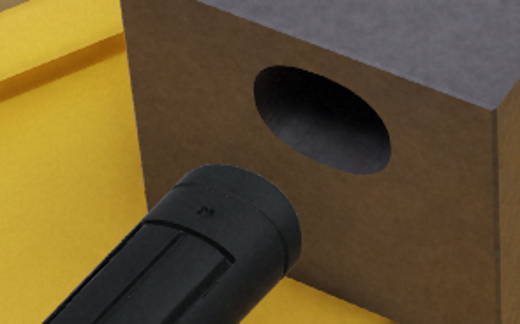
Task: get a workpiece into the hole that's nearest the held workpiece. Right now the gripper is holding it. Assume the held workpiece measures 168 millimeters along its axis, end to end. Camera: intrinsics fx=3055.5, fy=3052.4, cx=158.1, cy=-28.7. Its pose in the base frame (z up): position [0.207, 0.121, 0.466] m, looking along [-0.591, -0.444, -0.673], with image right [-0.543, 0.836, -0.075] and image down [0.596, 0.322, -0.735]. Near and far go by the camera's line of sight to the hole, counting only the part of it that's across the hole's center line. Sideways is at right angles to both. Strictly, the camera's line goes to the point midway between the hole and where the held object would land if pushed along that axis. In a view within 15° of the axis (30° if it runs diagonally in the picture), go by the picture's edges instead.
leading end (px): x=250, y=209
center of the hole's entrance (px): x=321, y=120
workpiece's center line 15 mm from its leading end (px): x=187, y=273
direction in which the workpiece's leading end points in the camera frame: [0.54, -0.48, 0.69]
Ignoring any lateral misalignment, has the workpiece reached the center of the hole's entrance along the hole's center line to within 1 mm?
no
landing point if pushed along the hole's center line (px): x=335, y=105
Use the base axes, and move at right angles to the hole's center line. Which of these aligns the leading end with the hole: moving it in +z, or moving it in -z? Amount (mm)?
-z, 4 mm
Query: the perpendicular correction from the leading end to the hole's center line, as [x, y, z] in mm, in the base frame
[0.0, -2.4, -4.0]
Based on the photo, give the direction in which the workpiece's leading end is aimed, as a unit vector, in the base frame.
[-0.99, -0.01, -0.15]
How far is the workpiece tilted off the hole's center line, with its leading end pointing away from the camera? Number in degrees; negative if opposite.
8
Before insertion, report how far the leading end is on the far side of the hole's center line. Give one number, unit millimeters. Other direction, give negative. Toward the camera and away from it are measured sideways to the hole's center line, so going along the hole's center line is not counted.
-5
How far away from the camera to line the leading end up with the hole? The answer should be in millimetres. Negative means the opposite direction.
5
